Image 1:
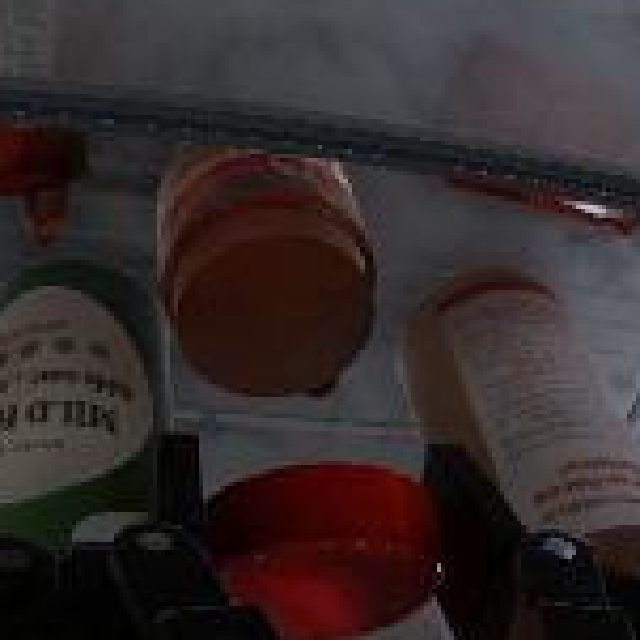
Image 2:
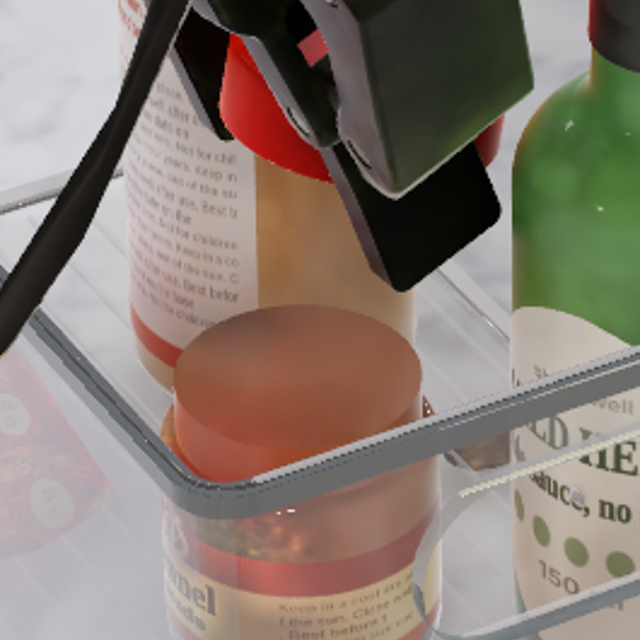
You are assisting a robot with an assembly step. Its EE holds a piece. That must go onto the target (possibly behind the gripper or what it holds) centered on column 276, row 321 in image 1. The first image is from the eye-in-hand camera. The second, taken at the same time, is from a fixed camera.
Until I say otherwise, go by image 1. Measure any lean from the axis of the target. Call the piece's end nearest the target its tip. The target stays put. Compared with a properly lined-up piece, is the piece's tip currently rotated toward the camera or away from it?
The tip is rotated 11° toward the camera.
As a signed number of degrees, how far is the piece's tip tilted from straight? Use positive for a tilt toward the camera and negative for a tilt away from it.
+11°
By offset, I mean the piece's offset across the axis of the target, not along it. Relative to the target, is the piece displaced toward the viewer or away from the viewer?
Away from the viewer
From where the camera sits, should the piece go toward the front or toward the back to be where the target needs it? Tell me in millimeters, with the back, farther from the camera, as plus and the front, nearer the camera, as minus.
-15.7 mm
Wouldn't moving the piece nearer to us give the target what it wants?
Yes
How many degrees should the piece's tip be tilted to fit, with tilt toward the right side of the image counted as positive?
-3°
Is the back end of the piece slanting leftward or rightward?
It slants leftward.
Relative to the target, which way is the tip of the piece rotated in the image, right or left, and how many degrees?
Right, 3 degrees
